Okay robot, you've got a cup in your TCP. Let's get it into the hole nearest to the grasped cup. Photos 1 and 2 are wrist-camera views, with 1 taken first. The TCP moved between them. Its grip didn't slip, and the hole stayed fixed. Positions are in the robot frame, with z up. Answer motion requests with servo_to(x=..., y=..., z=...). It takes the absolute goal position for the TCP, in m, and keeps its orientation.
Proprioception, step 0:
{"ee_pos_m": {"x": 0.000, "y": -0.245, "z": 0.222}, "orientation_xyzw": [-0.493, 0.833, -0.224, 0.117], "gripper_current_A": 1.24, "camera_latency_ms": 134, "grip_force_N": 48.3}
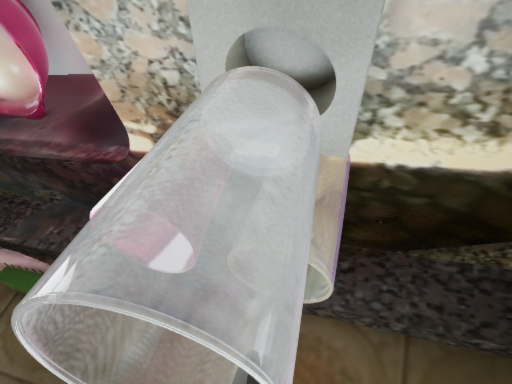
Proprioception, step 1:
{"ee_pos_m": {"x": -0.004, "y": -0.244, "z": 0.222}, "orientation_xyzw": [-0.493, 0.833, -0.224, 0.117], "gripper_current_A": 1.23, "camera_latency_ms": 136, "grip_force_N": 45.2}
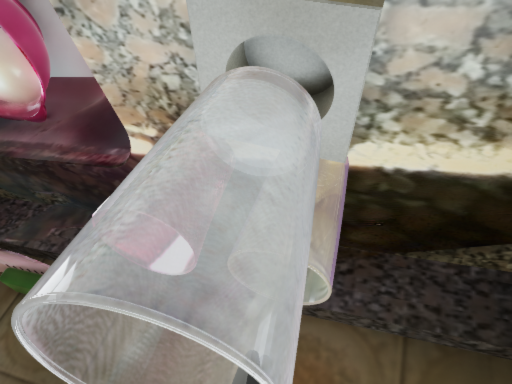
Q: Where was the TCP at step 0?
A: {"x": 0.000, "y": -0.245, "z": 0.222}
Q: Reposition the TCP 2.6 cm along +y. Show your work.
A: Now at {"x": -0.004, "y": -0.244, "z": 0.222}
Move by {"x": 0.000, "y": 0.026, "z": 0.000}
x: -0.004 + 0.000 = -0.004
y: -0.244 + 0.026 = -0.218
z: 0.222 + 0.000 = 0.222
Final answer: servo_to(x=-0.004, y=-0.218, z=0.222)
